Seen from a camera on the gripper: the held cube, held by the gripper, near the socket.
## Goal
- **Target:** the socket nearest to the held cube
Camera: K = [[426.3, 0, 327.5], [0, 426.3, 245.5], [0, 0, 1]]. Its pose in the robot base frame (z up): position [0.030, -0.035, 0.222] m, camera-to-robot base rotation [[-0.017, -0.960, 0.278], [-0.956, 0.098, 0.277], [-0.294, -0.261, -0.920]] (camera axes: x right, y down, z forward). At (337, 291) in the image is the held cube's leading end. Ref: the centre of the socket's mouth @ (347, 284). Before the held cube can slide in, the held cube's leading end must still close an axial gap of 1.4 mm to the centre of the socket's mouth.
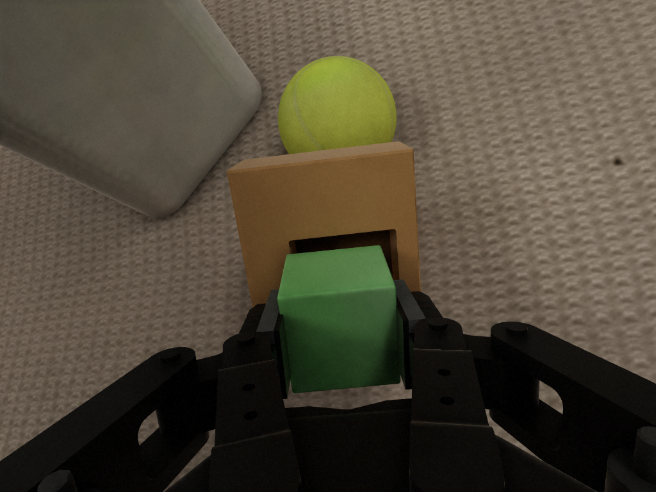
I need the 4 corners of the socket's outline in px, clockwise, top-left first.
(288, 240), (395, 228), (402, 325), (302, 335)
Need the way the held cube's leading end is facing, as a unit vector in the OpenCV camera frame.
[-0.01, -0.35, 0.94]
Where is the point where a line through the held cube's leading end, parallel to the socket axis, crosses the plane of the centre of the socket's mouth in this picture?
(337, 290)
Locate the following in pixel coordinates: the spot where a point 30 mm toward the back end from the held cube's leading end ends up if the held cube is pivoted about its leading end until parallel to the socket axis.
(339, 329)
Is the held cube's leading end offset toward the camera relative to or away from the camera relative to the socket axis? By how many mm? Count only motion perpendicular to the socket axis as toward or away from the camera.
away, 2.1 mm
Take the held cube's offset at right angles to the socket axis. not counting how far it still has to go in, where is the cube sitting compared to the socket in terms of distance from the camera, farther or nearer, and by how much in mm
farther, 2.1 mm
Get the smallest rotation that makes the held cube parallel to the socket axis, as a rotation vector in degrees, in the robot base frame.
[-1, 2, 0]
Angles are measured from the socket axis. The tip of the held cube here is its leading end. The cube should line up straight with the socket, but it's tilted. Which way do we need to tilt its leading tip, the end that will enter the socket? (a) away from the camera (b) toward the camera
a
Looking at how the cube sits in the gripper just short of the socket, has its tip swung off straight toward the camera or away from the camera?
Its tip has swung 2° toward the camera.
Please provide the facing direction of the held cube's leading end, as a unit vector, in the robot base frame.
[0.60, 0.24, -0.77]
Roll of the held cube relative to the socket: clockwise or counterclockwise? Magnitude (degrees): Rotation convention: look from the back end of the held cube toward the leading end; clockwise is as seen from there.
clockwise, 1°
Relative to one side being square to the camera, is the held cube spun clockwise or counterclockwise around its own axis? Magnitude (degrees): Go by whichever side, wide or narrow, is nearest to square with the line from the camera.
counterclockwise, 1°
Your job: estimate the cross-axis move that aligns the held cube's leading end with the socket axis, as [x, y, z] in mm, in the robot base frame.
[2.0, -4.1, 0.2]
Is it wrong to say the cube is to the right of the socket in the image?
Yes
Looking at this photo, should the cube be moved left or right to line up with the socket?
It should be moved right.
